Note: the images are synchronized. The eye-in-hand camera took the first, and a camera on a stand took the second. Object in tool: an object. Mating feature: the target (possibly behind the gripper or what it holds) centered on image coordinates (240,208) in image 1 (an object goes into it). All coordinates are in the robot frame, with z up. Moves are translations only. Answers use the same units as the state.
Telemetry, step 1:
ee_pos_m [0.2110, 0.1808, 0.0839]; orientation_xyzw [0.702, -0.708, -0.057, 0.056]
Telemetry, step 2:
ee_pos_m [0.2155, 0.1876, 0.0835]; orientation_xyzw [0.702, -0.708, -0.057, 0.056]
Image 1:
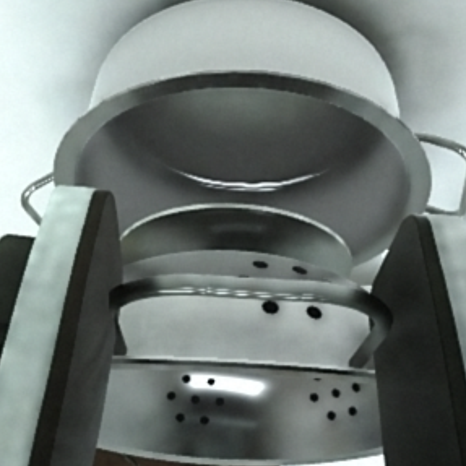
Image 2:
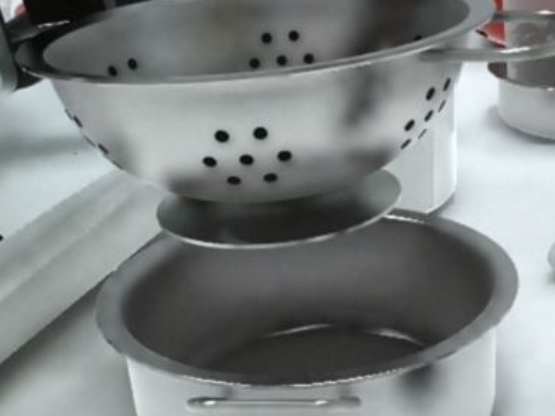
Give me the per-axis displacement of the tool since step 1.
[0.0045, 0.0068, -0.0004]
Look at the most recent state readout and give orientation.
[0.702, -0.708, -0.057, 0.056]
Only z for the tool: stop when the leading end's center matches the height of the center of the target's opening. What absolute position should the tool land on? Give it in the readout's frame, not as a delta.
[0.2155, 0.1876, 0.0635]
